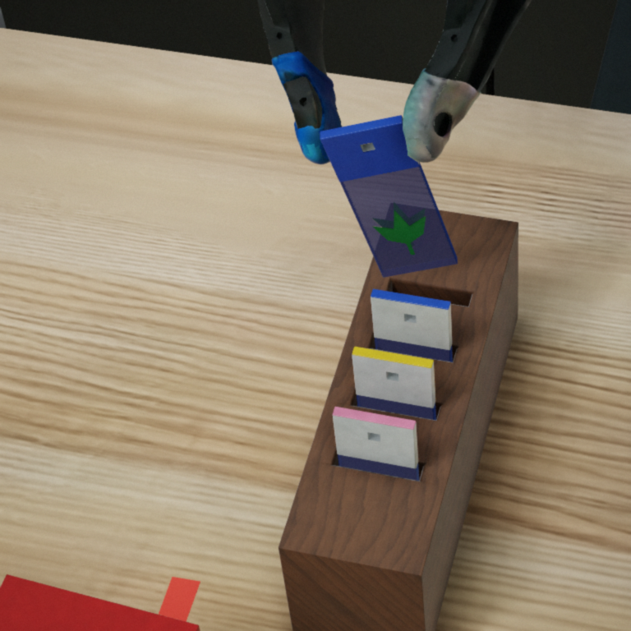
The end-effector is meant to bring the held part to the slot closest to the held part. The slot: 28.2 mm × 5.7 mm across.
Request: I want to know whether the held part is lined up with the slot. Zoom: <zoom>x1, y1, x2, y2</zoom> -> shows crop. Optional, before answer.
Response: <zoom>230, 40, 510, 320</zoom>
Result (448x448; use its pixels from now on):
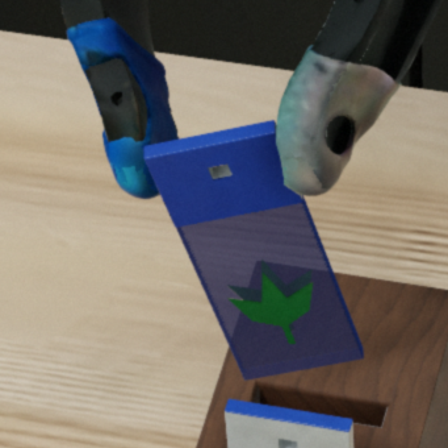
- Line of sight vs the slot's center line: 39°
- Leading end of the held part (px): (303, 364)
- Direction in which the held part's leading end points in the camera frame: [0.28, 0.55, 0.79]
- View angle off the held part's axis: 38°
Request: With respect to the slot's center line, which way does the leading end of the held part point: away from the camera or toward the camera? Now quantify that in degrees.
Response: Away, 3°
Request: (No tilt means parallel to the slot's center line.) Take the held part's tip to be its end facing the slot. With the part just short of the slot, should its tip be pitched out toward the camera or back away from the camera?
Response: Out toward the camera
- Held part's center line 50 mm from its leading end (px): (243, 220)
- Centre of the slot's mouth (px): (319, 404)
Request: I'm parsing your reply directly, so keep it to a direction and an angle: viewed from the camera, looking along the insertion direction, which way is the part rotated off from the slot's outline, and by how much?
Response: counterclockwise 16°
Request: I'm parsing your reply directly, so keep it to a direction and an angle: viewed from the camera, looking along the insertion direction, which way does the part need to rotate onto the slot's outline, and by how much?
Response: clockwise 16°
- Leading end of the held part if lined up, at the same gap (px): (317, 364)
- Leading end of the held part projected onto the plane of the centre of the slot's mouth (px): (305, 404)
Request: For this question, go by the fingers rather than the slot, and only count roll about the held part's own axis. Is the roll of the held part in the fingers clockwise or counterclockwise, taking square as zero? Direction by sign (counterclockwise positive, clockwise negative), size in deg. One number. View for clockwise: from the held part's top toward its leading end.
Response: 15
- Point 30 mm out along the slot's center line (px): (315, 312)
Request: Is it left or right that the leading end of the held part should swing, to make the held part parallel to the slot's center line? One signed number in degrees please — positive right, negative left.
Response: -12
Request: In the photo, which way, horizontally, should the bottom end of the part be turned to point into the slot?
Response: Left
